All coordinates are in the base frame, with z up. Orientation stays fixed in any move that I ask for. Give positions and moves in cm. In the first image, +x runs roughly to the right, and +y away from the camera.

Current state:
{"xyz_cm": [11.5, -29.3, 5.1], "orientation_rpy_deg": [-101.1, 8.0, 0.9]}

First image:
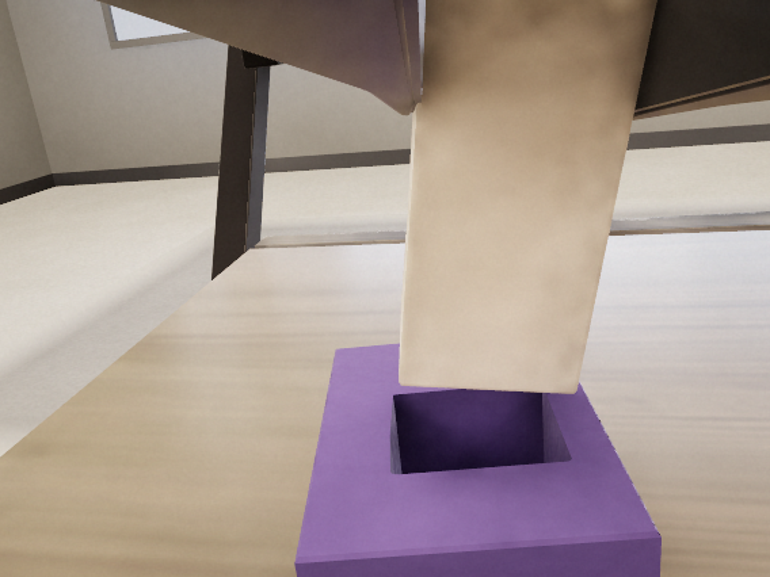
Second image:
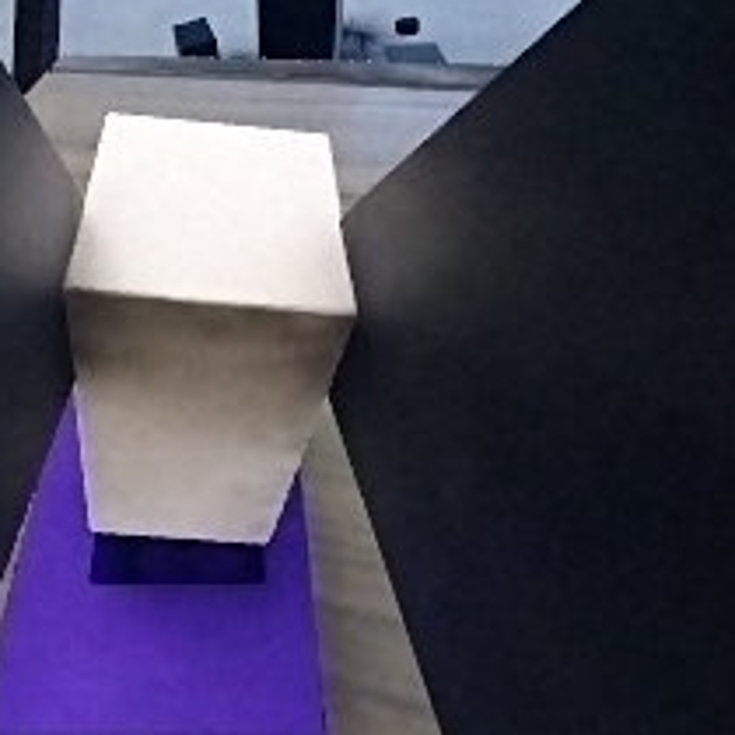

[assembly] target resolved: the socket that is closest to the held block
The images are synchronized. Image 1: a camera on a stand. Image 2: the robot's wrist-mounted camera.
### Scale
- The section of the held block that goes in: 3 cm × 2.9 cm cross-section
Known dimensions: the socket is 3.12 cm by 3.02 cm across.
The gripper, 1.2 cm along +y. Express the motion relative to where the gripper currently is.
[0.0, 1.2, 0.0]
